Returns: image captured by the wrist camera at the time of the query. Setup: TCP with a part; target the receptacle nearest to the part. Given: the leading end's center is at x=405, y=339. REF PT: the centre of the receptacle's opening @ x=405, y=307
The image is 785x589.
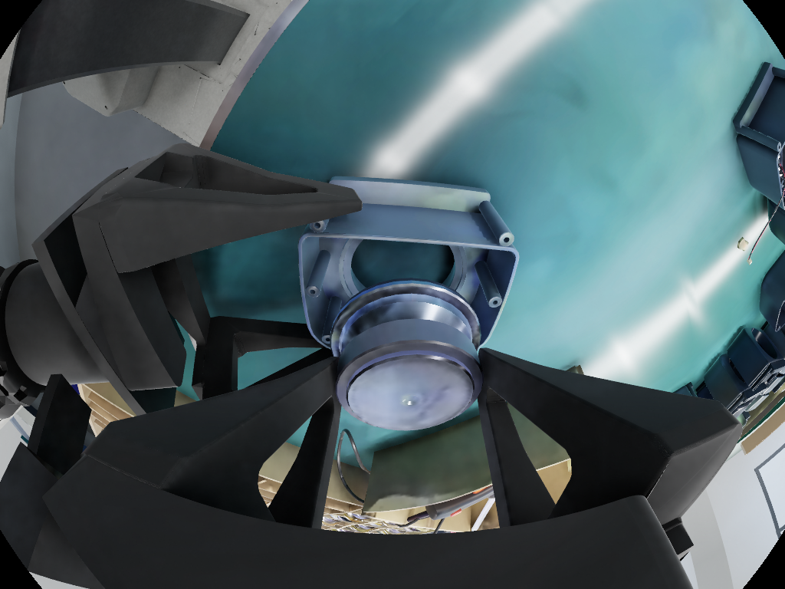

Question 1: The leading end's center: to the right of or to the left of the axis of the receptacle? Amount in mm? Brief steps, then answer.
Leading end at x=405, y=339, receptacle at x=405, y=307
Gap along the axis ≈ 14.4 mm
Pushed straight in, it lands at x=404, y=313
Its miss has a component of 1.0 px to the left
Scale that way ≈ 2.59 px/mm
Offset = 1.0 / 2.59 = 0.4 mm
Answer: 0.4 mm left
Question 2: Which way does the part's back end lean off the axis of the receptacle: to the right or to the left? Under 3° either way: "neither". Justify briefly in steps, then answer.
Leading end at x=405, y=339
20 mm back along its center line: x=409, y=384
If it were straight, that would be at x=407, y=385
The difference has a component of 2.1 px to the right
At about 3.22 px/mm, that's 2.1 / 3.22 = 0.7 mm
Its back end leans asin(0.7 / 20) = 2° that way, so its leading end points to the left
Answer: neither
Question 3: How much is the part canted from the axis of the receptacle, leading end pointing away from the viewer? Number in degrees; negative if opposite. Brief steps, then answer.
If it were straight, the part would be seen about 46° from end-on
It's seen about 44° from end-on
Its back end leans 46 - 44 = 2° toward the viewer, so its leading end points away from the viewer
Answer: 2
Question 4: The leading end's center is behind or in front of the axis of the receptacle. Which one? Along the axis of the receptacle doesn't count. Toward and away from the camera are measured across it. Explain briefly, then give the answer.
Leading end at x=405, y=339, receptacle at x=405, y=307
Gap along the axis ≈ 14.4 mm
Pushed straight in, it lands at x=404, y=313
Its miss has a component of 5.7 px away from the viewer
Scale that way ≈ 1.96 px/mm
Offset = 5.7 / 1.96 = 2.9 mm
Answer: Behind
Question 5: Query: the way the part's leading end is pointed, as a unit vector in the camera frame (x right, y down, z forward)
[-0.03, -0.58, 0.81]
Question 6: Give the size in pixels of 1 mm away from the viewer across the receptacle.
2.0
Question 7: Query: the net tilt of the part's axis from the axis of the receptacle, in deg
3
